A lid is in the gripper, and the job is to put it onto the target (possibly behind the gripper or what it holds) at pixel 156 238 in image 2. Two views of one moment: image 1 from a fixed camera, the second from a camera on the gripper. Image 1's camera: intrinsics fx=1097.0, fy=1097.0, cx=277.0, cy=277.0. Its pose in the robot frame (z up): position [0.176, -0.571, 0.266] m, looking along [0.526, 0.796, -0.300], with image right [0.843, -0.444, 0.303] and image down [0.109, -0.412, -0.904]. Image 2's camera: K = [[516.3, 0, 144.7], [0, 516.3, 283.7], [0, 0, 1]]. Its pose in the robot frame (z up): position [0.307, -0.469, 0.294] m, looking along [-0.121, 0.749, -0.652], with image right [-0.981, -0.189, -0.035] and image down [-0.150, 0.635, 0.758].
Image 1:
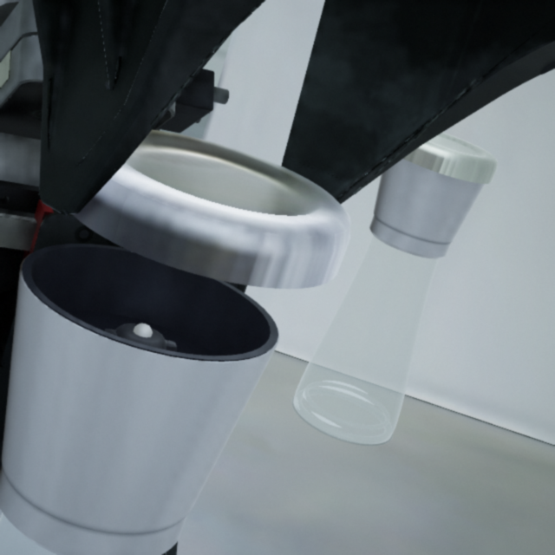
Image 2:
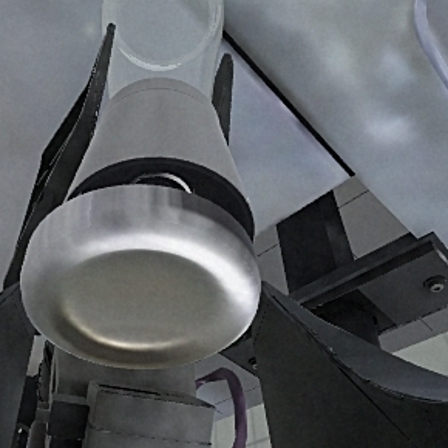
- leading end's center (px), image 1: x=202, y=226
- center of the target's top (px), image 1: x=153, y=297
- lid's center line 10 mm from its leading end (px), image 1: x=214, y=185
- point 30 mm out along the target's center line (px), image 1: x=189, y=176
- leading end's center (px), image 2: x=140, y=275
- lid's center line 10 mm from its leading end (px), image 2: x=140, y=302
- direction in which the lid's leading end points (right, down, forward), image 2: [0.02, -0.76, 0.65]
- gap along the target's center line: 20.1 mm
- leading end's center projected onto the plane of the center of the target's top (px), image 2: x=143, y=226
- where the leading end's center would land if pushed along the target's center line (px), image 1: x=178, y=306
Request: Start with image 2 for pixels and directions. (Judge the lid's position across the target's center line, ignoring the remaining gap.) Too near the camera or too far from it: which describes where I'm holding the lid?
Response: Too near the camera.
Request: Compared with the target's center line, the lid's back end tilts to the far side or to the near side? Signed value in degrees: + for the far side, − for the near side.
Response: 0
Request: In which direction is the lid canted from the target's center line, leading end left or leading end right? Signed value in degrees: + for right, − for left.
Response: -1
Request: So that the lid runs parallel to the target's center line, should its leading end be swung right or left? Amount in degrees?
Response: right, 1°
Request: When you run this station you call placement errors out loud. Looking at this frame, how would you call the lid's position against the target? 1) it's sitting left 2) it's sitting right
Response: 1
